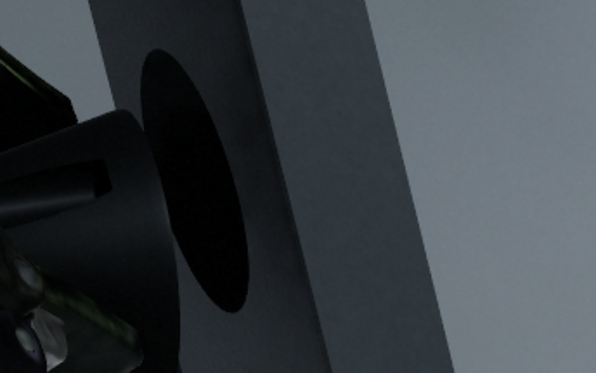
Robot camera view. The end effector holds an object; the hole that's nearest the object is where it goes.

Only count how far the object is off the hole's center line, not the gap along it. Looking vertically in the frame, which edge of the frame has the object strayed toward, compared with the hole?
The bottom edge
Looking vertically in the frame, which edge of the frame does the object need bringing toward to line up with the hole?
The top edge
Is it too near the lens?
Yes
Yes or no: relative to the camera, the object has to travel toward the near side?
No
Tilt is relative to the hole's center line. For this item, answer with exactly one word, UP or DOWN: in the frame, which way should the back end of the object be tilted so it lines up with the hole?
DOWN
